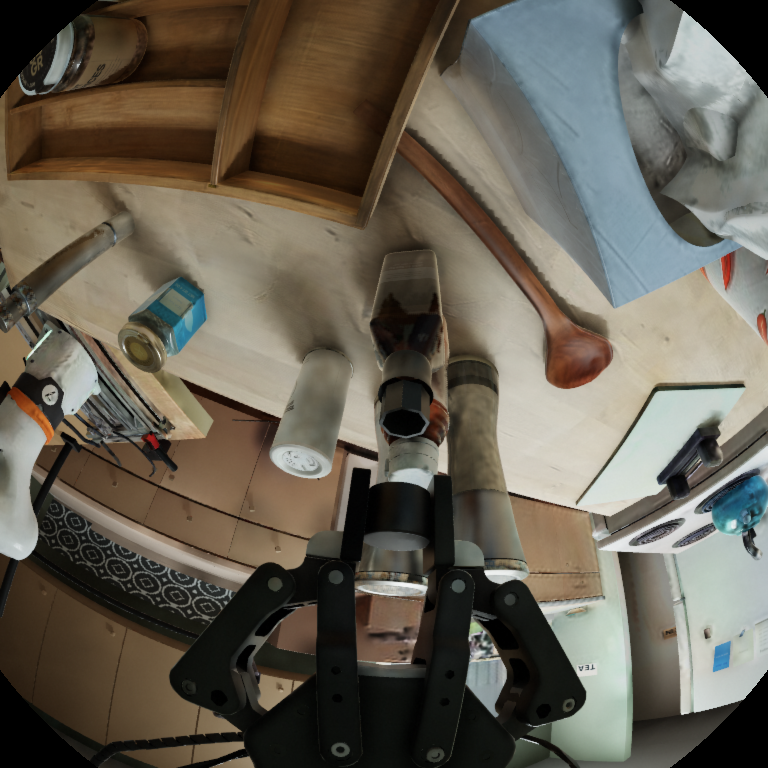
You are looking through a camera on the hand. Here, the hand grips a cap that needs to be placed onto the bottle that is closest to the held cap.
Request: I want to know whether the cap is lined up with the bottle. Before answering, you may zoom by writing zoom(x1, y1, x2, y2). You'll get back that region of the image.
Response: zoom(320, 370, 530, 580)
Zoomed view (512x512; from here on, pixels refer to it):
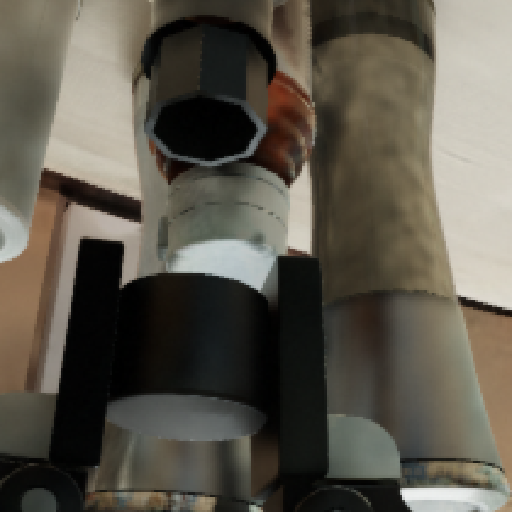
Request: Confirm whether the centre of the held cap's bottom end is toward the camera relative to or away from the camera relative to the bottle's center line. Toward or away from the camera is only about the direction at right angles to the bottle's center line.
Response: away
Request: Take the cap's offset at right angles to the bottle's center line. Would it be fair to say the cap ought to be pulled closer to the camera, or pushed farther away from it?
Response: pulled
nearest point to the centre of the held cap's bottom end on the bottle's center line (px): [194, 273]
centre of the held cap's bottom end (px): [192, 306]
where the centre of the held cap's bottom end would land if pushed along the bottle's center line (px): [202, 170]
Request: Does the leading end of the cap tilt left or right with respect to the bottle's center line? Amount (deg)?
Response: 0 degrees
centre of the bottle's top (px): [204, 130]
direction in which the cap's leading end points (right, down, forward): [0.09, -0.72, 0.69]
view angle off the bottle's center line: 52 degrees
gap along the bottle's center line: 28 mm
